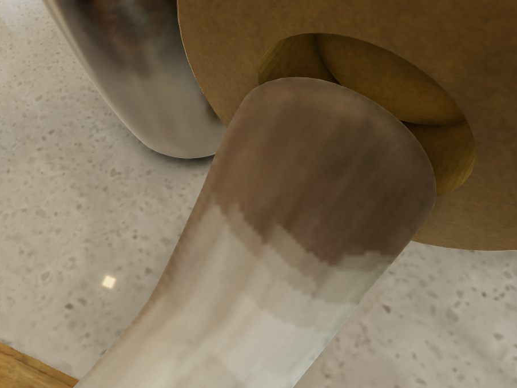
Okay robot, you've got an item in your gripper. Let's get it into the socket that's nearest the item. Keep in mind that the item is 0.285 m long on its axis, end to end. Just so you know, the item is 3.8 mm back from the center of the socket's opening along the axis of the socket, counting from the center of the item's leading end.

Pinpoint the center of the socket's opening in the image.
(353, 129)
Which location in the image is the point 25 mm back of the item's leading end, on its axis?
(283, 233)
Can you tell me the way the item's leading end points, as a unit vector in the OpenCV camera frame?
[0.55, -0.81, 0.22]
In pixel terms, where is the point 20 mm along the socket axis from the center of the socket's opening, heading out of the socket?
(308, 199)
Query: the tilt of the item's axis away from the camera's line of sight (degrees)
58
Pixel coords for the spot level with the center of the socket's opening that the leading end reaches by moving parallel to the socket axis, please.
(347, 131)
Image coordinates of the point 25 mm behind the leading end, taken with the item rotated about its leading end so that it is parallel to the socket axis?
(282, 233)
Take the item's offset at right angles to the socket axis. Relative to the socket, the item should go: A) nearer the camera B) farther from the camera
A
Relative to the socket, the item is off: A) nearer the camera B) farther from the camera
B
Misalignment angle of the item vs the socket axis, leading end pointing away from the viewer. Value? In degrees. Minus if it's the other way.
0
